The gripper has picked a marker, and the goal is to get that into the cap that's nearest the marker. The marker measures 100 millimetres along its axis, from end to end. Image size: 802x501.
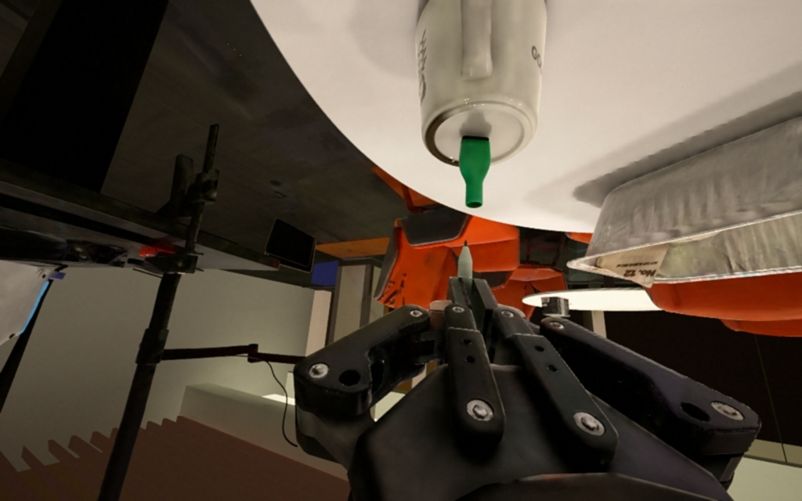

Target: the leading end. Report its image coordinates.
(465, 239)

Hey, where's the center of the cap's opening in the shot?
(474, 204)

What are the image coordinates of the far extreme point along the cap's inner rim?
(473, 208)

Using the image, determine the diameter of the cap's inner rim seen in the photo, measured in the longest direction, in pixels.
15 px

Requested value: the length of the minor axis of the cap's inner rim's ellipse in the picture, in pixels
6 px

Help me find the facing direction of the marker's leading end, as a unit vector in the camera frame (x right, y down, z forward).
[0.09, -0.96, 0.26]

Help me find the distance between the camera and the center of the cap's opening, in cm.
19.1 cm

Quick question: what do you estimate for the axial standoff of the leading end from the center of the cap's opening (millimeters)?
22.0 mm

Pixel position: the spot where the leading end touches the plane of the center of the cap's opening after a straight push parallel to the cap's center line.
(466, 206)

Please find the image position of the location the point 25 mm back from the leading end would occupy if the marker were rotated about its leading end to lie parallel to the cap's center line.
(465, 278)

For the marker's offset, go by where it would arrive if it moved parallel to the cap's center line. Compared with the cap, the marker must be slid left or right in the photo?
Right

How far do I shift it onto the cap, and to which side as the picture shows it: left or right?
4.8 mm to the right

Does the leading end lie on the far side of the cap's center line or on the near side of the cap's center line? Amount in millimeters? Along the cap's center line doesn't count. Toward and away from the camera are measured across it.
Far side, 2.4 mm

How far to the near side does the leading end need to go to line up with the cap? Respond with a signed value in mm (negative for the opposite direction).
2.4
